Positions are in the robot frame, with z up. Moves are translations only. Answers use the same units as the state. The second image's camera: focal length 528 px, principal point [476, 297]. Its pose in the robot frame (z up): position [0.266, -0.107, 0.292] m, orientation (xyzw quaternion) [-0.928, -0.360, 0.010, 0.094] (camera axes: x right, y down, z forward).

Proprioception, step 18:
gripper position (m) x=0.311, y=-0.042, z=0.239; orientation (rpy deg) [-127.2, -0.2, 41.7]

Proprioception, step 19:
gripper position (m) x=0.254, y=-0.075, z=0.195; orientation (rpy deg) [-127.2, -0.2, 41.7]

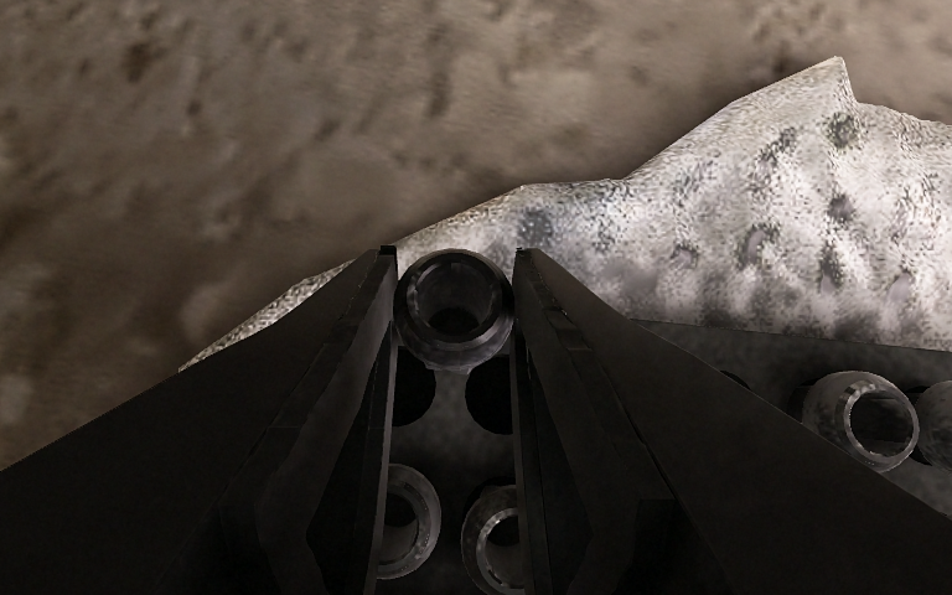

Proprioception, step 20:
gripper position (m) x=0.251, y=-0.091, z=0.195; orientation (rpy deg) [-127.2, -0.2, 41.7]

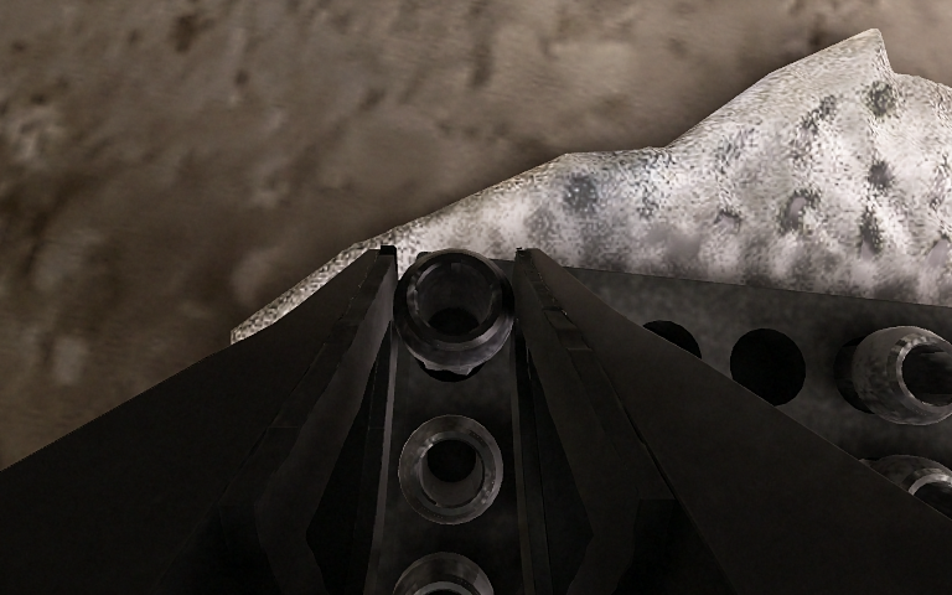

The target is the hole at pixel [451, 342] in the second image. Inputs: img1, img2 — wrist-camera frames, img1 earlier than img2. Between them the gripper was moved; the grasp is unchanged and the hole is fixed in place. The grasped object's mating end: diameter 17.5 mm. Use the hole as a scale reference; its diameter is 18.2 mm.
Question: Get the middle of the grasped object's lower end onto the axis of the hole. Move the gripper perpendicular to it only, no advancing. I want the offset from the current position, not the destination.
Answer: x=0.000, y=0.000, z=0.000
